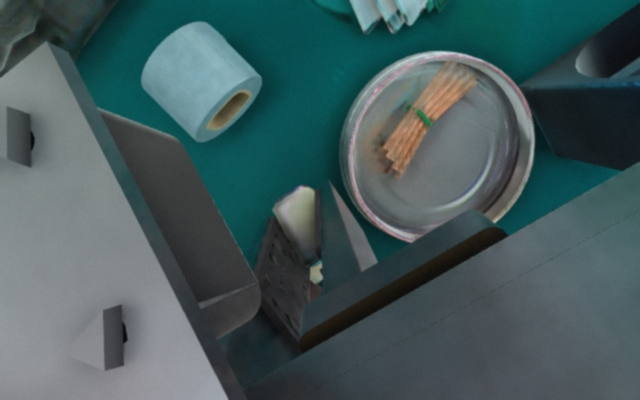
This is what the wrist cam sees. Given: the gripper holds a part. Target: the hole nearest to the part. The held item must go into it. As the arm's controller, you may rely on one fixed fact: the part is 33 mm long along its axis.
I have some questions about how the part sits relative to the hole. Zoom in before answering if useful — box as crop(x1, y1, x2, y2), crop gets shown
crop(90, 50, 340, 300)
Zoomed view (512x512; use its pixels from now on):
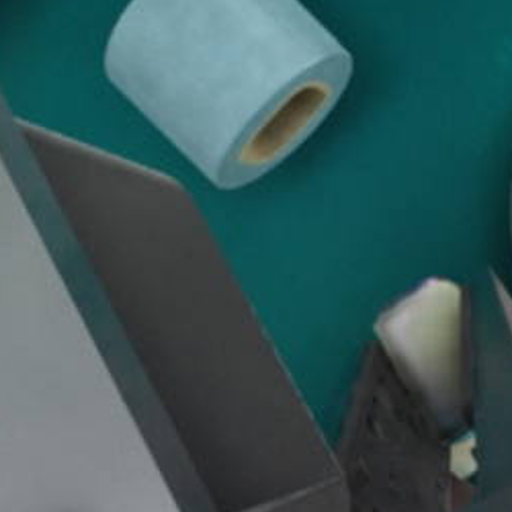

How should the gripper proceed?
Swing the part's rear end 14° to the right and 14° away from the viewer, pivoting on its leading end. Shift the part 5.9 mm to the right and 2.2 mm away from the viewer. Then push it straight in.

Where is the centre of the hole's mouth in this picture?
[286, 123]

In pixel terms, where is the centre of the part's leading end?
[412, 297]

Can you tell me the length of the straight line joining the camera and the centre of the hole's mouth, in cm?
15.1 cm

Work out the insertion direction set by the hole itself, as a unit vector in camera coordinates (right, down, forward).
[-0.71, -0.71, -0.03]

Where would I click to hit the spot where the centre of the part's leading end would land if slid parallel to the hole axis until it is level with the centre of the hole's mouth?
[260, 145]

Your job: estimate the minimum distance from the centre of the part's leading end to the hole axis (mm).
6.3
